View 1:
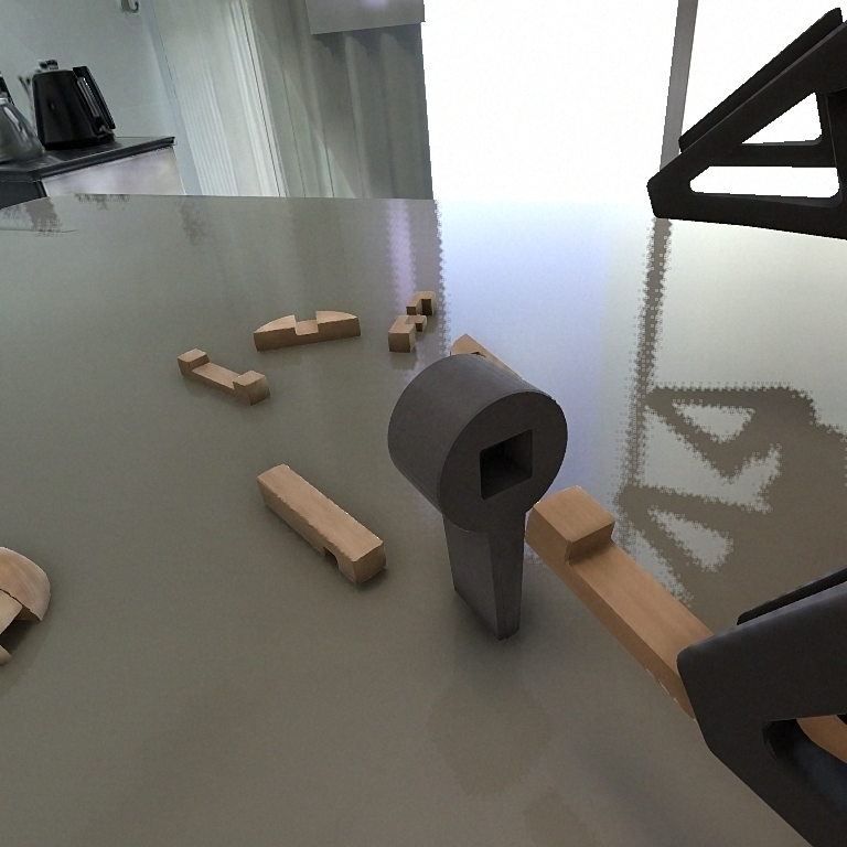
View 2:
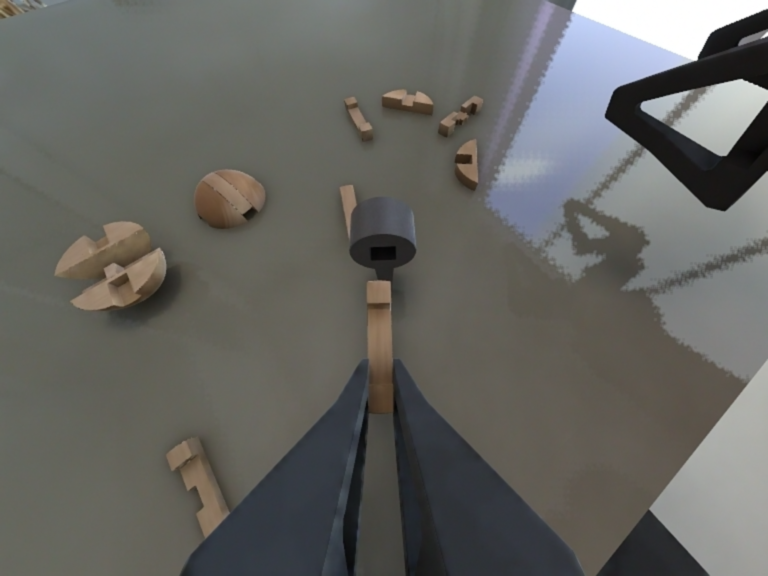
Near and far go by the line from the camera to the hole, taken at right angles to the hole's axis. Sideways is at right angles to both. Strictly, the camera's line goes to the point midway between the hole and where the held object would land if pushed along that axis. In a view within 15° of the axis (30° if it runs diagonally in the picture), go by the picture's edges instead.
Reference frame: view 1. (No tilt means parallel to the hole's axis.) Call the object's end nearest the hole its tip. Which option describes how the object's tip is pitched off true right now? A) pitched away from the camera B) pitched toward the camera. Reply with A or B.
B

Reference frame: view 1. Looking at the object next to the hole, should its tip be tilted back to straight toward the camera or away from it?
Its tip should be tilted back away from the camera.

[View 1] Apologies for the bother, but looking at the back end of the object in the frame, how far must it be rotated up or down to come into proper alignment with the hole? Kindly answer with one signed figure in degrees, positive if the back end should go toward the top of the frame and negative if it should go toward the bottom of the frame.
+5°

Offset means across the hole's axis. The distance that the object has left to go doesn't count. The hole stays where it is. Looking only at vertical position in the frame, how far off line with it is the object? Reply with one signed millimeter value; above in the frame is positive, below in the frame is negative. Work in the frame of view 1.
-2 mm

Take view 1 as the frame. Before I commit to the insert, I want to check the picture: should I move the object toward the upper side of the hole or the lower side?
Move it toward the upper side in the picture.

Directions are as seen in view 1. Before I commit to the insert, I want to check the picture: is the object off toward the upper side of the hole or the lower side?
It's off toward the lower side in the picture.

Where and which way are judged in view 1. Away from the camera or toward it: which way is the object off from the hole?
toward

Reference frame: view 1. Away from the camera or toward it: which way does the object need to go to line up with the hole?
away

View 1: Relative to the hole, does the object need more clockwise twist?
No.

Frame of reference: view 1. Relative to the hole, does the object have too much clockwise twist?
Yes.

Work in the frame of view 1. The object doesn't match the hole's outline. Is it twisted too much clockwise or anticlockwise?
clockwise
